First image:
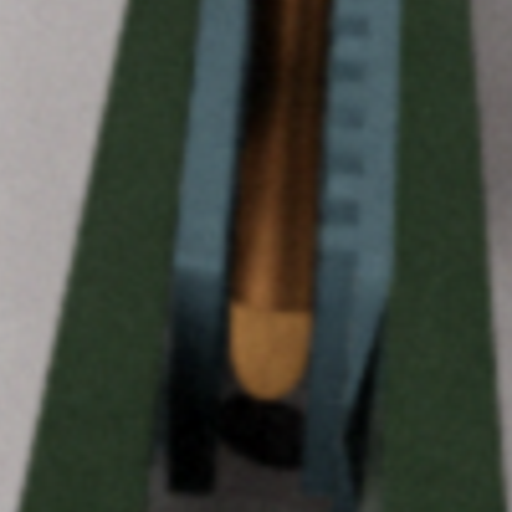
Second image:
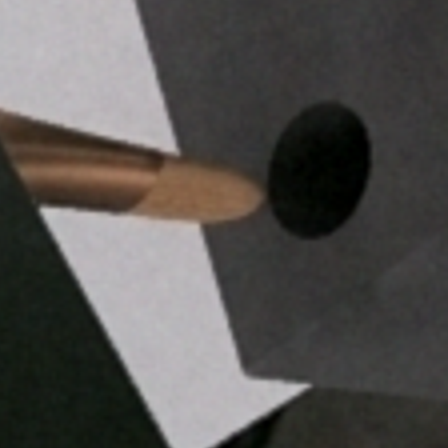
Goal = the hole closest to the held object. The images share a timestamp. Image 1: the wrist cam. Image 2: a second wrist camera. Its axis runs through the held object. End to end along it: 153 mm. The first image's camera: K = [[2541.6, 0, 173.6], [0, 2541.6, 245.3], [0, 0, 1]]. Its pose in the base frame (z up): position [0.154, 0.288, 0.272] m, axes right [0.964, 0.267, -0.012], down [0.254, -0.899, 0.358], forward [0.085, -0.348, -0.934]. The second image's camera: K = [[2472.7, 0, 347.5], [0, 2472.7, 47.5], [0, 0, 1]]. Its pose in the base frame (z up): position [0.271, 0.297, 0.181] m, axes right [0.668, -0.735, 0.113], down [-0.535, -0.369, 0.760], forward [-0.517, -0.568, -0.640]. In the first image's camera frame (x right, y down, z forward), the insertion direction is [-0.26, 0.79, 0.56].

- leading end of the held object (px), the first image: x=265, y=399
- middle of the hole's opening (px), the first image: x=268, y=431
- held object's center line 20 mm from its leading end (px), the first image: x=284, y=169
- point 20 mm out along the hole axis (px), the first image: x=341, y=237
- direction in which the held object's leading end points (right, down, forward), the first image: [-0.06, 0.90, 0.44]
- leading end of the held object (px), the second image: x=259, y=203
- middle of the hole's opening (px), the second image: x=318, y=170
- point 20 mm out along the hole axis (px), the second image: x=82, y=122
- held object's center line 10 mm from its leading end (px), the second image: x=117, y=178
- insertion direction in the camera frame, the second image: [0.69, 0.18, 0.70]
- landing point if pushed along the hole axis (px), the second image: x=312, y=213
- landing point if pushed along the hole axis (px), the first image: x=249, y=445

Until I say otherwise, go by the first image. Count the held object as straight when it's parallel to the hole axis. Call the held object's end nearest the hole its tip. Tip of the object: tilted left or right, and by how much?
Right by 14°

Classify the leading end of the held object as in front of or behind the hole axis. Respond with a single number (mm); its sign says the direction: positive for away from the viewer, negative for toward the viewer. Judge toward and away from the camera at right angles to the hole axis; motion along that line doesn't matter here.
-3

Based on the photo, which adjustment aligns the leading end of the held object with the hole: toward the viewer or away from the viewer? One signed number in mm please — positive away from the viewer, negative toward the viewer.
+3

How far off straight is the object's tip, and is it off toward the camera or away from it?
7°, toward the camera
